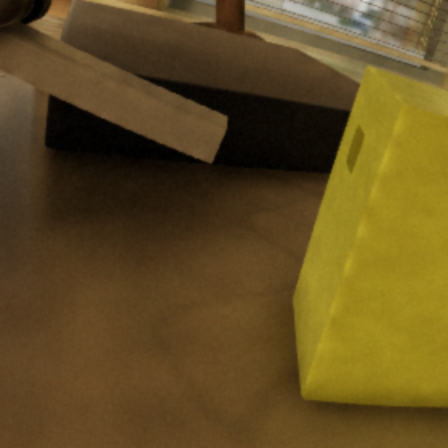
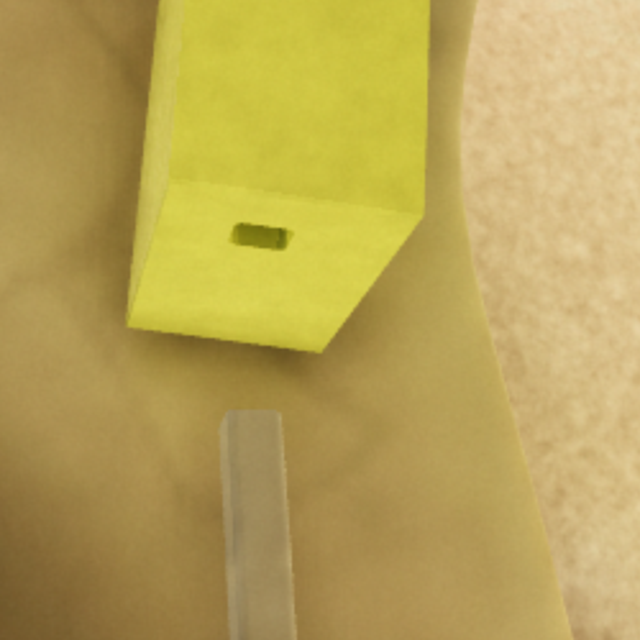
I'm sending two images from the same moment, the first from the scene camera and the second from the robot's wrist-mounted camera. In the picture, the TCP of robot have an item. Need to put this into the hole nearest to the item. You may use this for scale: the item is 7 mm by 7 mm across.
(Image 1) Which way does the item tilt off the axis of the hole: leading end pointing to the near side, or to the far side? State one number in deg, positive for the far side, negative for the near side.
10

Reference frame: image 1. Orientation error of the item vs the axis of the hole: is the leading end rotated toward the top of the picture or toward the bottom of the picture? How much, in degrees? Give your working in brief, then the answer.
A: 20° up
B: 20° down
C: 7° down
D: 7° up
Leading end at (219, 139)
30 mm back along its center line: (61, 69)
If it were straight, that would be at (62, 94)
The difference has a component of 23.7 px toward the top of the picture
At about 6.1 px/mm, that's 23.7 / 6.1 = 3.9 mm
Its tail end leans asin(3.9 / 30) = 7° that way, so its leading end points toward the bottom of the picture
Answer: C

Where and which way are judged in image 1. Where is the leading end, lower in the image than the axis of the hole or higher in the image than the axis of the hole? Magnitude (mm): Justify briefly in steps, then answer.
Leading end at (219, 139), hole at (354, 148)
Gap along the axis ≈ 23.1 mm
Pushed straight in, it lands at (348, 173)
Its miss has a component of 25.5 px toward the bottom of the picture
Scale that way ≈ 5.7 px/mm
Offset = 25.5 / 5.7 = 4.5 mm
Answer: 4.5 mm lower

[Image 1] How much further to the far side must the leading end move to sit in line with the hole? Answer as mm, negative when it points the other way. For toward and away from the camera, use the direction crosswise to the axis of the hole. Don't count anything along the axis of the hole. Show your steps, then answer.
Image 1: leading end at (219, 139), hole at (354, 148)
Image 2: leading end at (249, 421), hole at (261, 237)
Let g be the gap along the axis, d the offset away from image 1's camera, and s the offset downward in image 1
s ≈ 4.5 mm
In image 1 it looks 22.6 mm out along the axis: 0.97 g + 0.23 d - 0.01 s = 22.6
In image 2 it looks 0.4 mm across the axis (right is positive): -0.98 d + 0.17 s = 0.4
Solving: g = 23.3 mm, d = 0.4 mm
Answer: -0.4

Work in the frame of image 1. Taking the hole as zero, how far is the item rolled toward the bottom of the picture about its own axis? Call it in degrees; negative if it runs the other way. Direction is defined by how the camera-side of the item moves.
2
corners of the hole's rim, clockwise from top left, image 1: (358, 122), (365, 135), (351, 176), (345, 160)
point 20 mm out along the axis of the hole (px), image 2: (248, 387)
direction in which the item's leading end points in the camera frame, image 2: [-0.01, -0.95, 0.30]
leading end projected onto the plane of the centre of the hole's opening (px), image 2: (263, 250)
